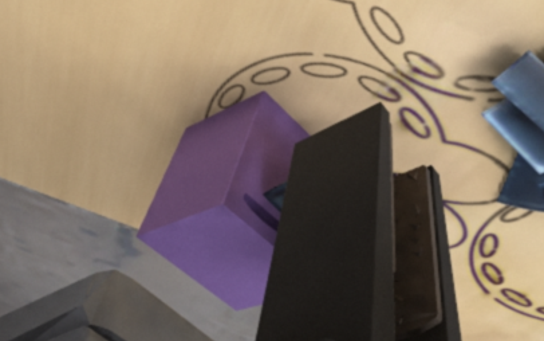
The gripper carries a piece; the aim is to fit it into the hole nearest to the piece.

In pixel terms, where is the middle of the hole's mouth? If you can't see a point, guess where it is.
(266, 217)

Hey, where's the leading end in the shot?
(281, 211)

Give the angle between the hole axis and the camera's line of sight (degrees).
48.8

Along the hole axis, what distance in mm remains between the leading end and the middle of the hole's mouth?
1 mm

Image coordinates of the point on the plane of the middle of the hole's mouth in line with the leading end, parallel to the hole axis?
(278, 212)

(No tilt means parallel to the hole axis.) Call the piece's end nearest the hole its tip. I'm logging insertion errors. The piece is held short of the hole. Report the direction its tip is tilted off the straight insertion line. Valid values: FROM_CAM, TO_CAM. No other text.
TO_CAM

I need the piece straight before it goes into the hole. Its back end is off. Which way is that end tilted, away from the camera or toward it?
Away from the camera.

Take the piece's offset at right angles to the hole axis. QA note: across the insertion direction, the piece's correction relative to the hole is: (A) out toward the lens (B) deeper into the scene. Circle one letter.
A

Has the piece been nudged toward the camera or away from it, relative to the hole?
Away from it

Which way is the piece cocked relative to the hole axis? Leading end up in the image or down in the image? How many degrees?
8.3° down

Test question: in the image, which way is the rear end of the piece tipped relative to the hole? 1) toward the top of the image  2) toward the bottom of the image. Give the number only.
1

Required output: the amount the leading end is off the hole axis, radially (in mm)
5
